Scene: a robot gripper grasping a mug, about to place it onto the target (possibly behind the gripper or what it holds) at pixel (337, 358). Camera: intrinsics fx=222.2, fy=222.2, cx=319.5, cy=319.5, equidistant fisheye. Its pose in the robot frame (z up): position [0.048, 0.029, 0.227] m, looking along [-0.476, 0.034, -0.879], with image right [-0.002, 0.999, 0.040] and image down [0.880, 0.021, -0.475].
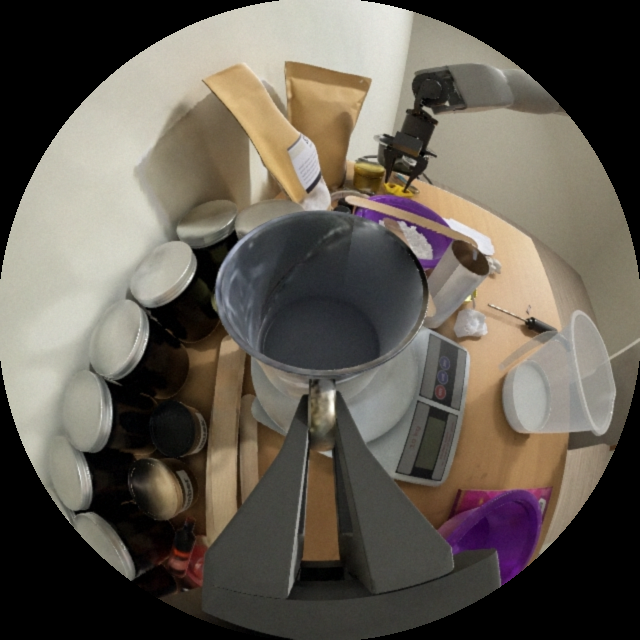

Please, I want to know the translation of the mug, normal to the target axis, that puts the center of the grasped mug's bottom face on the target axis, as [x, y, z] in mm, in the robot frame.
[0.5, 16.9, 0.0]

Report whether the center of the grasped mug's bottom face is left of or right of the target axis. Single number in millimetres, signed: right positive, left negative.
-17

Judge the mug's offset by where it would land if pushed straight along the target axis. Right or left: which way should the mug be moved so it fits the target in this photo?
right

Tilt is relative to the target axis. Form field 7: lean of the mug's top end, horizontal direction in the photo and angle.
Left, 2°

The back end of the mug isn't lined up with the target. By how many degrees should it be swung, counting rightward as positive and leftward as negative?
+2°

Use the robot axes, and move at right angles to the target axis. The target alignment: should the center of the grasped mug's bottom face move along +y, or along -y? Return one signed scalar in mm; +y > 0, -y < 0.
17

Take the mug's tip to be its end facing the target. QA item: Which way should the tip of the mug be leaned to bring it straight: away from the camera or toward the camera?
The tip should be leaned 2° away from the camera.

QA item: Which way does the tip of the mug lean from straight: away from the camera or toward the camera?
The tip leans 2° toward the camera.

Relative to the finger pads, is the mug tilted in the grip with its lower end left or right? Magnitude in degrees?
0 deg
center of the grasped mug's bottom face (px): [320, 346]
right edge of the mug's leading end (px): [375, 358]
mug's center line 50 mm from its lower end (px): [321, 311]
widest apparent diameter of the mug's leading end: 112 px
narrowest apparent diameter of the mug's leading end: 102 px
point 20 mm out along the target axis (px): [340, 350]

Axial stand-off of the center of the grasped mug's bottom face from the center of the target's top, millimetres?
Can't tell exactly from this far: roughly 12 to 33 mm. A closer look would settle it.
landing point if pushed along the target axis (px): [318, 358]
